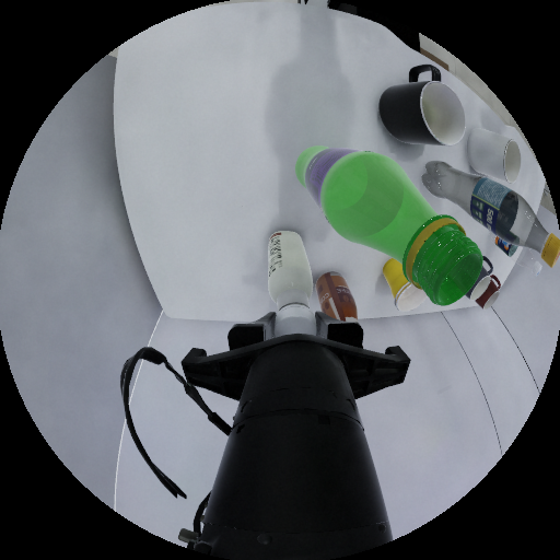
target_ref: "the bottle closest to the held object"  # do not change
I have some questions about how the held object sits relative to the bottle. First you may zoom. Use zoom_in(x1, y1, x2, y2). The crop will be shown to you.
zoom_in(260, 260, 370, 370)
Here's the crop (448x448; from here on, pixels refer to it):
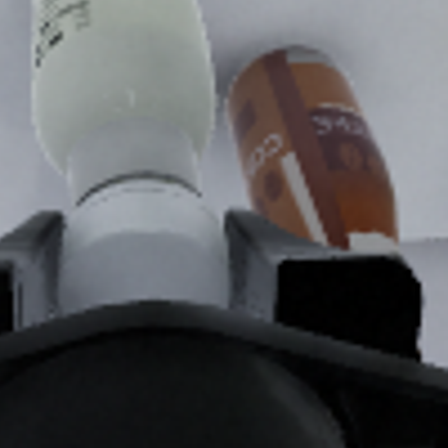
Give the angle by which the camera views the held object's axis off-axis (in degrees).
36
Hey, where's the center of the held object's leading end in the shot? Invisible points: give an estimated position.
[144, 251]
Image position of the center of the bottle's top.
[139, 218]
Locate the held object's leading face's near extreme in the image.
[136, 180]
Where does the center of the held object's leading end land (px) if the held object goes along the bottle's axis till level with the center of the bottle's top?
[138, 208]
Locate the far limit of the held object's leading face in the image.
[150, 313]
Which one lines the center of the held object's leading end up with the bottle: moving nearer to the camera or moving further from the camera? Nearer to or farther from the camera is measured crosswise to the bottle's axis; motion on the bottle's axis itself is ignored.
Further
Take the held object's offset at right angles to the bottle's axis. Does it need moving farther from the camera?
Yes.
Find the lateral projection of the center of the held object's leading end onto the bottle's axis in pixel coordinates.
[144, 260]
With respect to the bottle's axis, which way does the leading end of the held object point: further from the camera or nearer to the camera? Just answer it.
Further
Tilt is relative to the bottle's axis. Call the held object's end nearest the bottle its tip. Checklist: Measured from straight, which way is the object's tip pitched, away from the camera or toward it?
The tip is pitched 16° away from the camera.
